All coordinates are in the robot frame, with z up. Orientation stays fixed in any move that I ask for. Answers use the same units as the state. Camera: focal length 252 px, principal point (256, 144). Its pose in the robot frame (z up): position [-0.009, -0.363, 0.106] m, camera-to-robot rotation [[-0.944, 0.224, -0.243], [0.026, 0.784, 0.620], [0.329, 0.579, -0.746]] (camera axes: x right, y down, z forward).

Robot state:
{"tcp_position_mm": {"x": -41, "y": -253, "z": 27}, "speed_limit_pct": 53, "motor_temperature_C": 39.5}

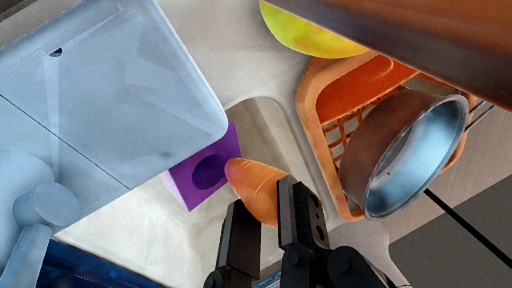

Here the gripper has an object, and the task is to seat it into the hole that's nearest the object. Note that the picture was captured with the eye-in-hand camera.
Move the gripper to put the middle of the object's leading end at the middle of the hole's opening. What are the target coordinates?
{"x": -28, "y": -255, "z": 33}
